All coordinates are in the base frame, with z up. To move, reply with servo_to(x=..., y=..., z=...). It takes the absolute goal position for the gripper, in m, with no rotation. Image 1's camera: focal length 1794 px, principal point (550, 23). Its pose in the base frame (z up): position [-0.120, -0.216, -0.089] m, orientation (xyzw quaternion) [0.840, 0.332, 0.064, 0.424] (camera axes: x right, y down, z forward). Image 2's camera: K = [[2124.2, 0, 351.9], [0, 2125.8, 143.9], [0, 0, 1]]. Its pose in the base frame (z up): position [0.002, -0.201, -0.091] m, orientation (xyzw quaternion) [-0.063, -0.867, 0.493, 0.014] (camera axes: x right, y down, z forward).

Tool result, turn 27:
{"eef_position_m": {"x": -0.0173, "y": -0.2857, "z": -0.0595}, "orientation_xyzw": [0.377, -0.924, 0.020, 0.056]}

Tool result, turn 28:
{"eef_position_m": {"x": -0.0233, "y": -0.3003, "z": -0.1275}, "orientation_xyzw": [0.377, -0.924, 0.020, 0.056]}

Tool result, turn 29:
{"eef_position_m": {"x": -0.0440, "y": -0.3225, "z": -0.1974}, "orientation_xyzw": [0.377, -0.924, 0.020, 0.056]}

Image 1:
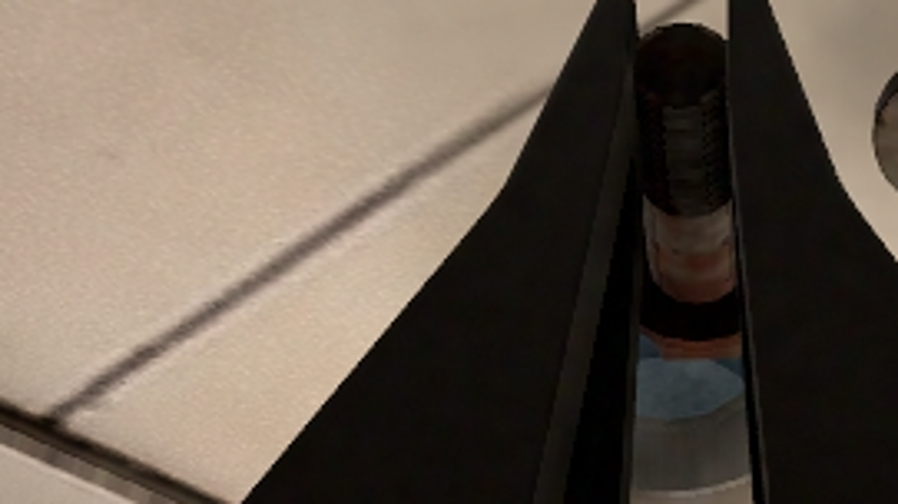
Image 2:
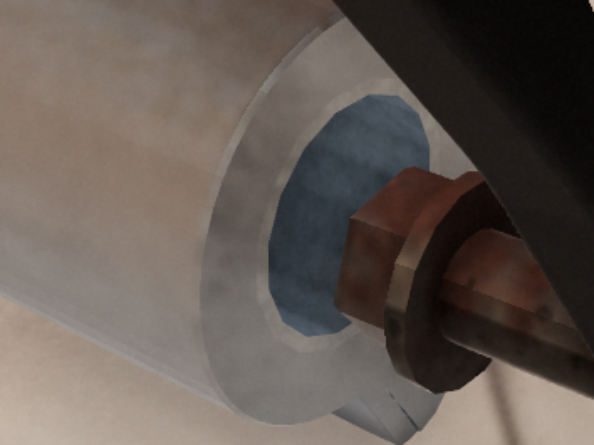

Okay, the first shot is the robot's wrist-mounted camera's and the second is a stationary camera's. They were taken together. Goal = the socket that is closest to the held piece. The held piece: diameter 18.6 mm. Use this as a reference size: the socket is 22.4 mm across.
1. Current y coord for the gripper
-0.3225
